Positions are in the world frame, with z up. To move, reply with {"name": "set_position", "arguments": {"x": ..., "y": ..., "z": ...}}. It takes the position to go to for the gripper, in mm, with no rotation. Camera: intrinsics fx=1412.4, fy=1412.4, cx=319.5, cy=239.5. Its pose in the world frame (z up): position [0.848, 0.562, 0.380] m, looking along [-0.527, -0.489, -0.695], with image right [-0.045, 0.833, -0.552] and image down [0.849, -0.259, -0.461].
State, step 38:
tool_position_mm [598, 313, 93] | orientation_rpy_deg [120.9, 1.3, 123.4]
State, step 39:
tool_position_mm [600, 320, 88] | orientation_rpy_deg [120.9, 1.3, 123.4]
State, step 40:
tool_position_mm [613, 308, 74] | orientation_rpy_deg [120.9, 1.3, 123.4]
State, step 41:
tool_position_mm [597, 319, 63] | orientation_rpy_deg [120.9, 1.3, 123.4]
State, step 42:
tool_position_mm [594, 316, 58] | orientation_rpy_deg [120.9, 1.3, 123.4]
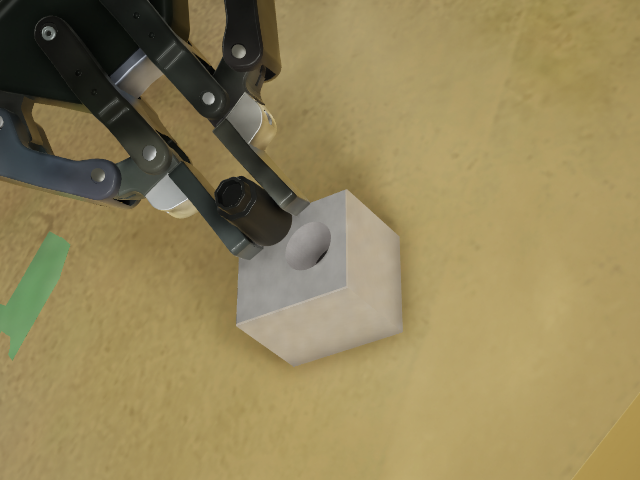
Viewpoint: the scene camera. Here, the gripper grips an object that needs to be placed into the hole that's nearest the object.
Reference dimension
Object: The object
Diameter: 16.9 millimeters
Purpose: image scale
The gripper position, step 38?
[598, 313, 93]

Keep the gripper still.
{"name": "set_position", "arguments": {"x": 594, "y": 316, "z": 58}}

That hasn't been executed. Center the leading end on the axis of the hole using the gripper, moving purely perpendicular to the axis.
{"name": "set_position", "arguments": {"x": 593, "y": 318, "z": 58}}

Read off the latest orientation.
[120.9, 1.3, 123.4]
